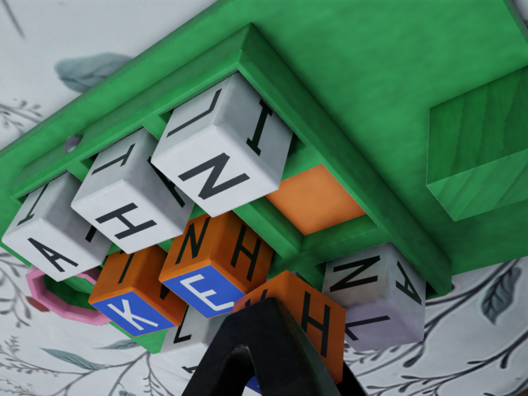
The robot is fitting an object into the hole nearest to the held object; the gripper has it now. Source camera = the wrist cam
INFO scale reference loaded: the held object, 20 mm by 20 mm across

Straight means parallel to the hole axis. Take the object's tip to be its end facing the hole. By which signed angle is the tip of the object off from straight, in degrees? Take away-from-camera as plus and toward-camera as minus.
+4°
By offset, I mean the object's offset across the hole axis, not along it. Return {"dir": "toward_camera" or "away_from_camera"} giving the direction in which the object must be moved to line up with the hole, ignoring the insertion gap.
{"dir": "toward_camera"}
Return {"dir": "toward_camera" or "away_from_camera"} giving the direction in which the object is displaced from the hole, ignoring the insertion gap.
{"dir": "away_from_camera"}
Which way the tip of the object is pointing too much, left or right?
It points too much to the left.
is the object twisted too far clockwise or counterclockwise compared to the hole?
counterclockwise
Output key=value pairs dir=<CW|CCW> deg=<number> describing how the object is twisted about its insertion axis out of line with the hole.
dir=CCW deg=11
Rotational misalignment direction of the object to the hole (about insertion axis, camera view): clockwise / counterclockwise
counterclockwise
